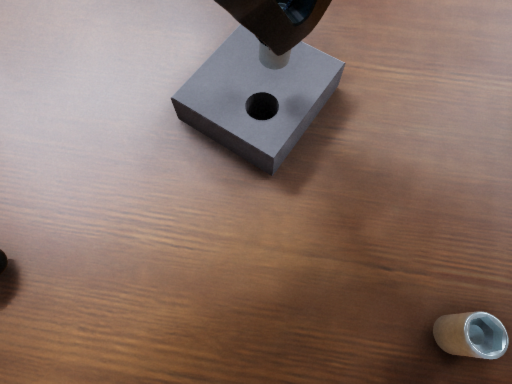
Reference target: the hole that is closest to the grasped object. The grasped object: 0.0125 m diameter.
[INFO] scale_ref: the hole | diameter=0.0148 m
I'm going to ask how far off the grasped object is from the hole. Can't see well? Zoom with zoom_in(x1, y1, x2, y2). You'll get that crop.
zoom_in(210, 30, 330, 150)
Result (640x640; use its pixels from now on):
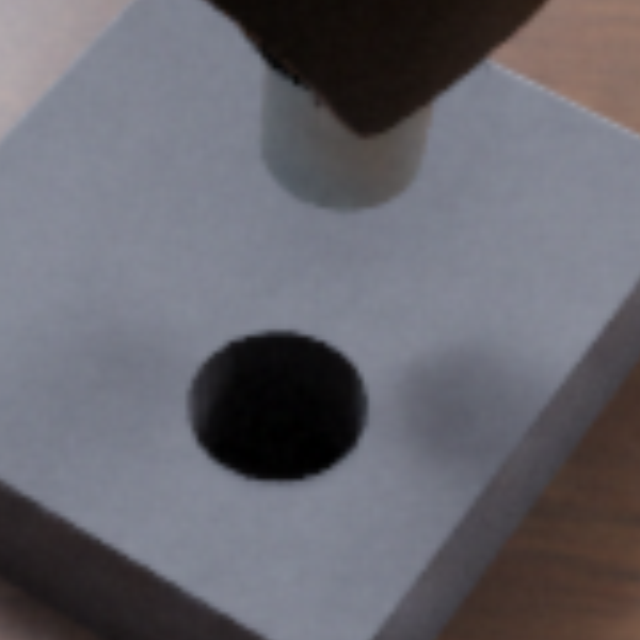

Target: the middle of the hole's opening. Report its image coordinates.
(277, 405)

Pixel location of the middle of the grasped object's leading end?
(341, 148)

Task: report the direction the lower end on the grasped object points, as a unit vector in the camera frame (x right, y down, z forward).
[-0.05, 0.33, 0.94]

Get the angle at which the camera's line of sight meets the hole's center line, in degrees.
37

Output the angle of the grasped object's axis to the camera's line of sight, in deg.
42

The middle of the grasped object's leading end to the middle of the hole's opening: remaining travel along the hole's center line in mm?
16.4 mm

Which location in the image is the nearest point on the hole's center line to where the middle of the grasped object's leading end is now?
(280, 266)

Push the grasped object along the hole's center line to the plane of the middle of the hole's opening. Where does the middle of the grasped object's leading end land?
(332, 295)

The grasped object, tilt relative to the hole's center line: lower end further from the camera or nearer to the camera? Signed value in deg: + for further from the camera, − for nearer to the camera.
3

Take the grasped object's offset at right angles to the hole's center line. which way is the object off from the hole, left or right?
right

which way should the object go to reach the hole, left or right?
left

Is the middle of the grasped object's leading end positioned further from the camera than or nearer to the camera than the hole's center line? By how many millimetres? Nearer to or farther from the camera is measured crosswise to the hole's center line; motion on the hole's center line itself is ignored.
11.3 mm further

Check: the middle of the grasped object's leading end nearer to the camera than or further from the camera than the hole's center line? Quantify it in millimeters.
11.3 mm further
